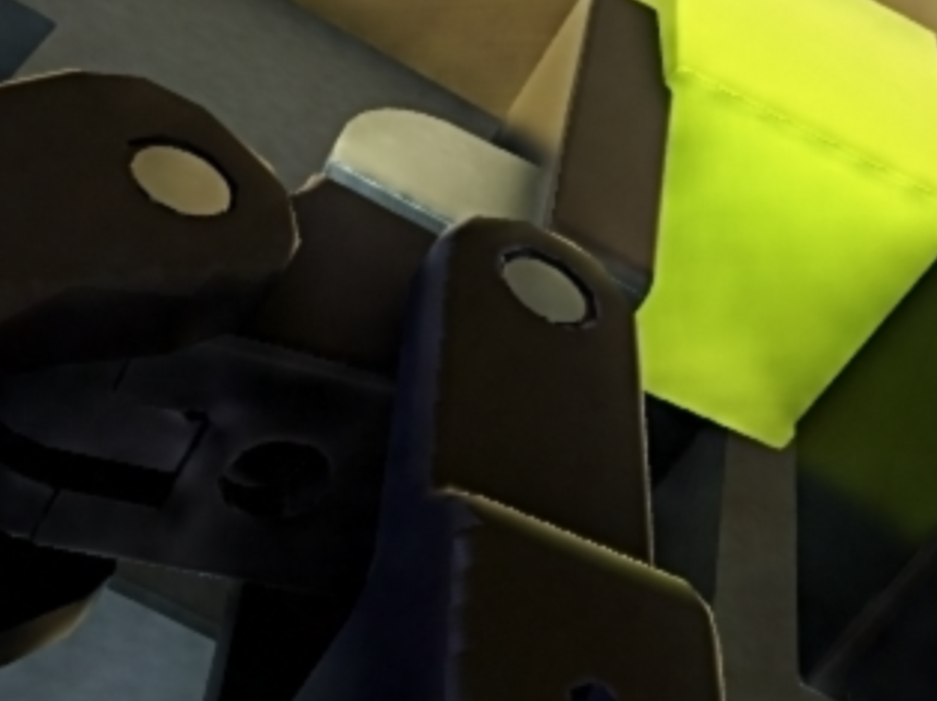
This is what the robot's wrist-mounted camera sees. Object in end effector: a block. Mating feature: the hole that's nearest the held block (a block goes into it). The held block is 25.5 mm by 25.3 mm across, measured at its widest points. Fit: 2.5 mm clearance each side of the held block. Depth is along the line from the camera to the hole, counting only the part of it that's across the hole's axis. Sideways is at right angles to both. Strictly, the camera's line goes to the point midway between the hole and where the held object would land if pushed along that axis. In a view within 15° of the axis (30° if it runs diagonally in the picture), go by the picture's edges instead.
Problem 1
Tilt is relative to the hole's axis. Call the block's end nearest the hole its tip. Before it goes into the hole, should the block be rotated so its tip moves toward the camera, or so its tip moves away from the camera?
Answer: It should be rotated so its tip moves toward the camera.
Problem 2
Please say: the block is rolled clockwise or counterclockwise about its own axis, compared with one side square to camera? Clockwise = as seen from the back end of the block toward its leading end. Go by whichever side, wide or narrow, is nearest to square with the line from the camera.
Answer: counterclockwise
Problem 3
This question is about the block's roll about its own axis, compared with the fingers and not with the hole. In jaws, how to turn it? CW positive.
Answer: +6.3°
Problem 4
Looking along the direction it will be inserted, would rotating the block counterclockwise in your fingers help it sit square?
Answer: No
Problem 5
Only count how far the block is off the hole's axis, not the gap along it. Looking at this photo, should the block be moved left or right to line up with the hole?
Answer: It should be moved right.
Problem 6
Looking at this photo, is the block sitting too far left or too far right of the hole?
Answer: It's sitting too far left.
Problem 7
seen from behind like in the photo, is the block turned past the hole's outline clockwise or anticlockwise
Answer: anticlockwise
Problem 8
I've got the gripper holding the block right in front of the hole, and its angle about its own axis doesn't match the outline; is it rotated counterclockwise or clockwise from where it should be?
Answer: It's rotated 7.4° counterclockwise from where it should be.
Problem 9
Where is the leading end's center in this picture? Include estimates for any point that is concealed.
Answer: [641, 286]
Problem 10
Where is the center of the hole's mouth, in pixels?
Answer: [573, 419]
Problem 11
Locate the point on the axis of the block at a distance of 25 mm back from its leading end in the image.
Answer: [811, 62]
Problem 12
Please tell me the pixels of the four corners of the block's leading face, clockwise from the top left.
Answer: [513, 133], [763, 251], [782, 454], [493, 329]
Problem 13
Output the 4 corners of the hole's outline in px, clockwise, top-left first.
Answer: [451, 240], [730, 394], [712, 625], [378, 451]
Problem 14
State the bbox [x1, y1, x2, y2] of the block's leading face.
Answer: [493, 133, 782, 454]
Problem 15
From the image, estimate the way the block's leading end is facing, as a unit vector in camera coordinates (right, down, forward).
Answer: [-0.51, 0.70, 0.51]
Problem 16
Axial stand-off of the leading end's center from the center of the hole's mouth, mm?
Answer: 14.8 mm
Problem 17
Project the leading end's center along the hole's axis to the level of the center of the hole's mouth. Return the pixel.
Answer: [552, 405]
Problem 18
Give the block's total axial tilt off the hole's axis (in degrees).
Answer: 2.4 degrees
